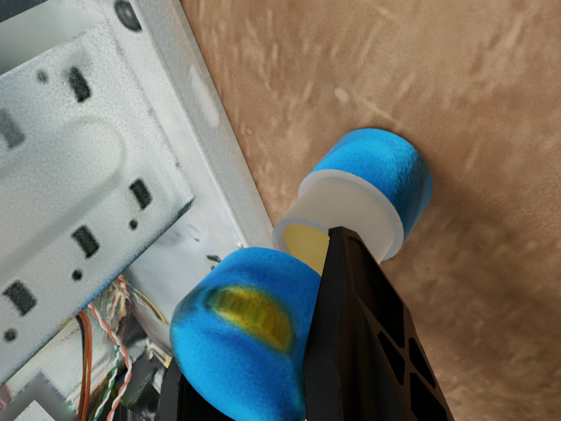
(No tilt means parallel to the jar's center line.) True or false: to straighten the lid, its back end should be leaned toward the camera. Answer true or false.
false

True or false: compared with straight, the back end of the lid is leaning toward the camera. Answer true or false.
true

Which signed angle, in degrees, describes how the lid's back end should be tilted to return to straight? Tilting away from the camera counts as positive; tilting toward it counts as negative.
+14.6°

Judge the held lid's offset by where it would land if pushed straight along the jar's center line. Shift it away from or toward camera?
Away
